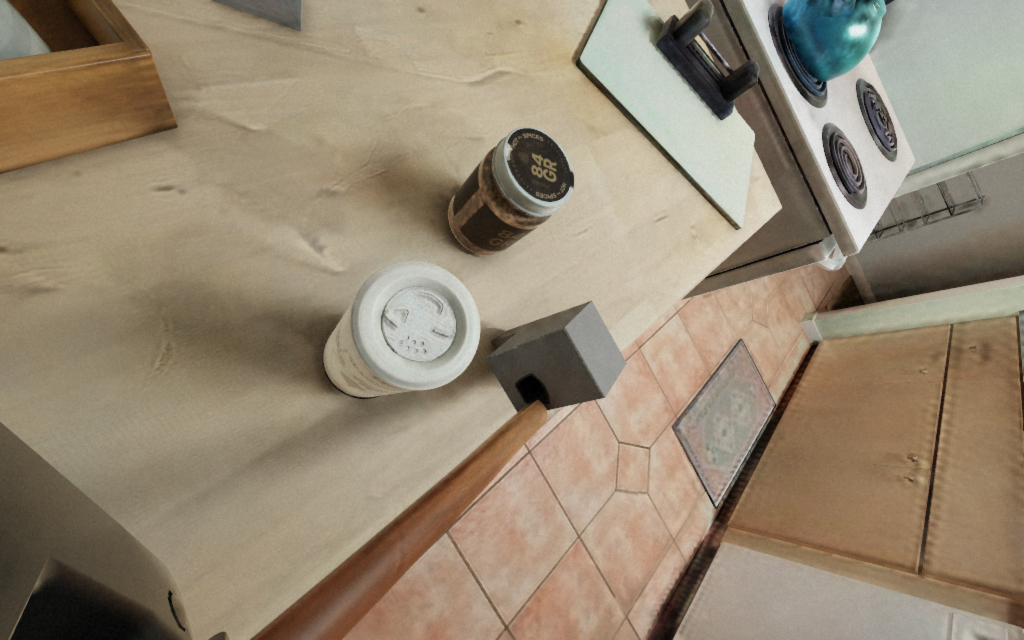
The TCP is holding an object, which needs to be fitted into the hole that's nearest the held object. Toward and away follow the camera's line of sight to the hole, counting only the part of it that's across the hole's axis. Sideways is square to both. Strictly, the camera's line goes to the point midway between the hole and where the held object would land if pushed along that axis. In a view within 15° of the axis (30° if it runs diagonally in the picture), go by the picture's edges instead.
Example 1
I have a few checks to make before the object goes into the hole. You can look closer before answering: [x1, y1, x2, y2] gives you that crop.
[470, 340, 600, 470]
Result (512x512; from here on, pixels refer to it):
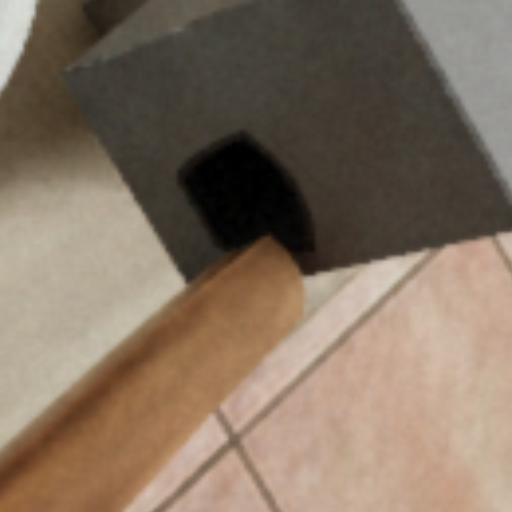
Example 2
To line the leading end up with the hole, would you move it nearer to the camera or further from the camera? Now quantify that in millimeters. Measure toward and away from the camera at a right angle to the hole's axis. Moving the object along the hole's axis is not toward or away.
nearer, 6.8 mm
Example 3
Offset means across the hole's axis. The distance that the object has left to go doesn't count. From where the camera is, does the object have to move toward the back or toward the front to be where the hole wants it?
front
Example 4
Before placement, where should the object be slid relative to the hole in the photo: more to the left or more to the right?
It should be slid more to the left.
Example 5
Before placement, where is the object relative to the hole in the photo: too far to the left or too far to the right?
It's too far to the right.
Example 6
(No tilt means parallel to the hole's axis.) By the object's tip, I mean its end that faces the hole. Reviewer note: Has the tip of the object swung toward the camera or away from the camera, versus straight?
The tip has swung 12° away from the camera.
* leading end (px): (263, 279)
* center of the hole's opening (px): (245, 200)
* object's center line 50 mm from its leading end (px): (74, 455)
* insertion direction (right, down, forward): [0.53, -0.40, 0.74]
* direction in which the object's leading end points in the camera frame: [0.49, -0.21, 0.84]
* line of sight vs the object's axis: 37 degrees
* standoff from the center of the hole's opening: 2.9 mm
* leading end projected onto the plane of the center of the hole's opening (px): (273, 268)
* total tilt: 13 degrees
